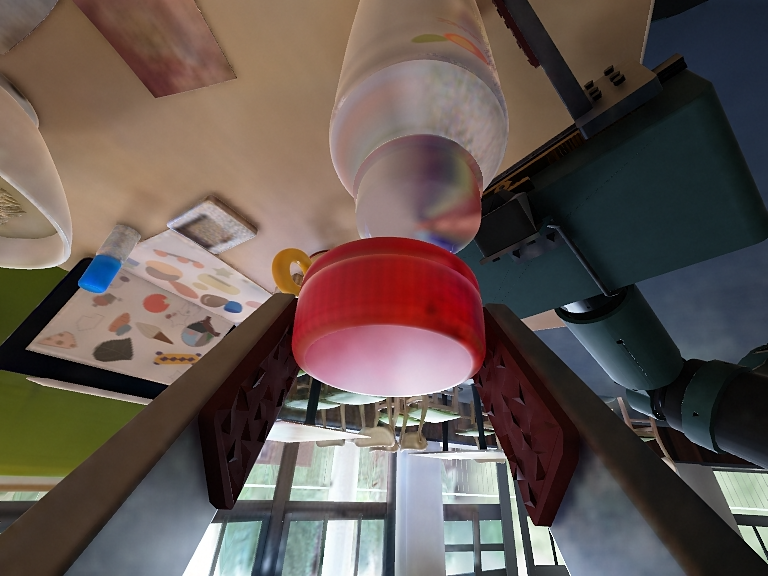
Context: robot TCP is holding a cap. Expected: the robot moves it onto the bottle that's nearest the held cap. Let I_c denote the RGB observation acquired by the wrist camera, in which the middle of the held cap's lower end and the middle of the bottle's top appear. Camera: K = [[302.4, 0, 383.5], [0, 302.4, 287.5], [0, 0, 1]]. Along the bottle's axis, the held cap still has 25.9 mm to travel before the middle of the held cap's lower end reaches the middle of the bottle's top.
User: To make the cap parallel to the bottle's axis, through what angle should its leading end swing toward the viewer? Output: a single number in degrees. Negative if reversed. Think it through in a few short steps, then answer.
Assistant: If it were straight, the cap would be seen about 60° from end-on
It's seen about 54° from end-on
Its rear end leans 60 - 54 = 6° toward the viewer, so its leading end points away from the viewer
=> 6

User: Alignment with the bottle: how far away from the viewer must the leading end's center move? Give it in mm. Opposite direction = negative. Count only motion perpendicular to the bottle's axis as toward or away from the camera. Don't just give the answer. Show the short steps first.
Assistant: Leading end at (389, 299), bottle at (417, 226)
Gap along the axis ≈ 25.9 mm
Pushed straight on, it lands at (393, 220)
Its miss has a component of 5.6 px toward the viewer
Scale that way ≈ 2.48 px/mm
Offset = 5.6 / 2.48 = 2.3 mm
=> 2.3

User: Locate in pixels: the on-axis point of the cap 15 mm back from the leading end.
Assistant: (387, 357)

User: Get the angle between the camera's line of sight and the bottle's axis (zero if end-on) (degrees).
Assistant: 46°

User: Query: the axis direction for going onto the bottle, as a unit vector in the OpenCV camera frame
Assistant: [0.05, -0.85, 0.53]

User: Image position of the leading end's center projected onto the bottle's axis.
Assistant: (418, 304)

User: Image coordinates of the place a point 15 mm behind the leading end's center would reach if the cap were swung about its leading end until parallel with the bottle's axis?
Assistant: (387, 360)
